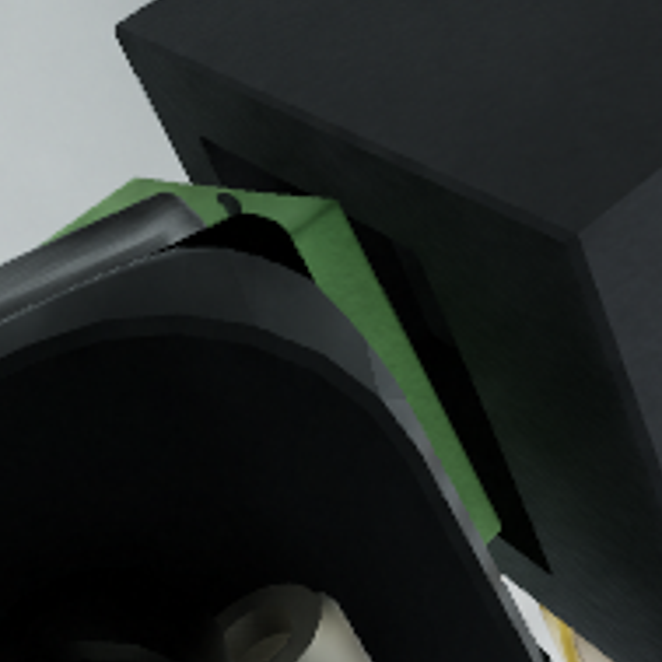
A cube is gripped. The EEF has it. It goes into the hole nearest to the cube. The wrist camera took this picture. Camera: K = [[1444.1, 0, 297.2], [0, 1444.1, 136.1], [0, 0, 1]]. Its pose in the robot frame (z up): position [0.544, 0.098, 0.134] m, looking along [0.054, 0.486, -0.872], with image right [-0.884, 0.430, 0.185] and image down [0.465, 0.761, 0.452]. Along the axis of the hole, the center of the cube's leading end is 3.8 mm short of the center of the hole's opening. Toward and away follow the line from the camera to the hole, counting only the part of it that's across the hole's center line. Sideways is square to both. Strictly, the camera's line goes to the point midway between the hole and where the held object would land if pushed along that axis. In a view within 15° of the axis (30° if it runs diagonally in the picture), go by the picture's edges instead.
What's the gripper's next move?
Tilt the cube's tail end 3.5° up in the image and 8.4° away from the camera, pivoting on its leading end. Twist it 9.5° clockwise, as seen from its tail end. Move the cube 3.6 mm down in the image. Then slide it straight in.
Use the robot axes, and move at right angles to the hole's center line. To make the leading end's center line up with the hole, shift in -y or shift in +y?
+y
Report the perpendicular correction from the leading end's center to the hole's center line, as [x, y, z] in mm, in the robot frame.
[-0.7, 2.8, 2.2]
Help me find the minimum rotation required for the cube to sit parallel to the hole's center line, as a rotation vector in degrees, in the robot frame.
[0, 9, 2]
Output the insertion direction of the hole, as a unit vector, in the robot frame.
[-0.92, 0.08, -0.38]
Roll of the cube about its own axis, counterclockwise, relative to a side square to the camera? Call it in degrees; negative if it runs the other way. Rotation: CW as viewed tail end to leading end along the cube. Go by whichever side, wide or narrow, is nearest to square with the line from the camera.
-28.7
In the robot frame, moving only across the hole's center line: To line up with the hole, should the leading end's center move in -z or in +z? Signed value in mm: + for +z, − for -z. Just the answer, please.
+2.2
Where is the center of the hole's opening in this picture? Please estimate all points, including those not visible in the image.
x=368, y=346
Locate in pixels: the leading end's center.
x=312, y=339
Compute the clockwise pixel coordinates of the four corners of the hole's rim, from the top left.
x=194, y=131, x=417, y=252, x=558, y=582, x=334, y=412
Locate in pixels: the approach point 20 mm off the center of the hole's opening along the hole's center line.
x=195, y=480
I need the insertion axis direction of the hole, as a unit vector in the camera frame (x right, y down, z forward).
[0.78, -0.54, 0.32]
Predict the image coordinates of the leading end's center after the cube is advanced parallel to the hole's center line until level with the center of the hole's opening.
x=343, y=316
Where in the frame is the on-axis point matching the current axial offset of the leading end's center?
x=336, y=371
